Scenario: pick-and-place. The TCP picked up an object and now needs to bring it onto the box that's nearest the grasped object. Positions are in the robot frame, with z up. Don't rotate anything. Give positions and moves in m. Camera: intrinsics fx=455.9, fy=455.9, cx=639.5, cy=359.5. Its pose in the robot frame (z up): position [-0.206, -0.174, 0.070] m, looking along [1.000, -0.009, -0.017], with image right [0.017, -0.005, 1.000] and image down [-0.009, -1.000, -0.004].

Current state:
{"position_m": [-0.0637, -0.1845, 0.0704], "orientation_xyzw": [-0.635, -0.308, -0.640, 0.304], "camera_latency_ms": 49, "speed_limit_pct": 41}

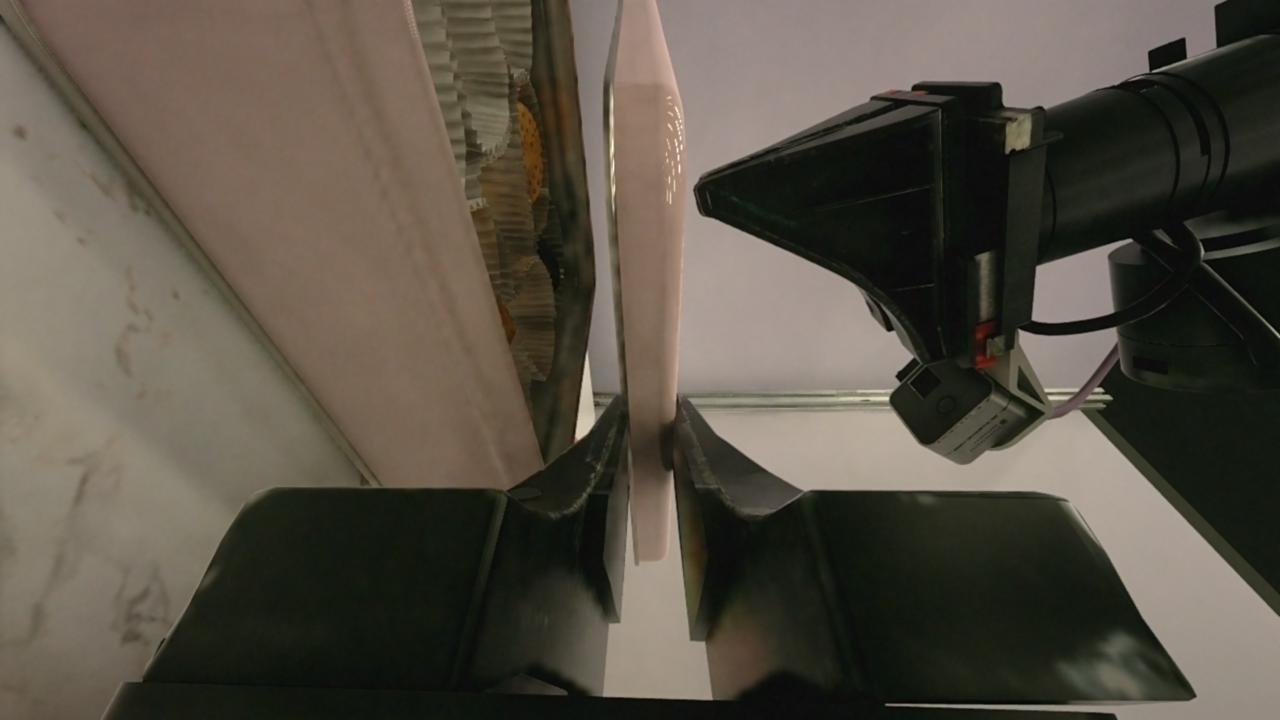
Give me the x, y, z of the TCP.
[-0.0637, -0.1845, 0.0704]

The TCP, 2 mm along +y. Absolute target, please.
[-0.0637, -0.1825, 0.0704]

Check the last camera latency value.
49 ms
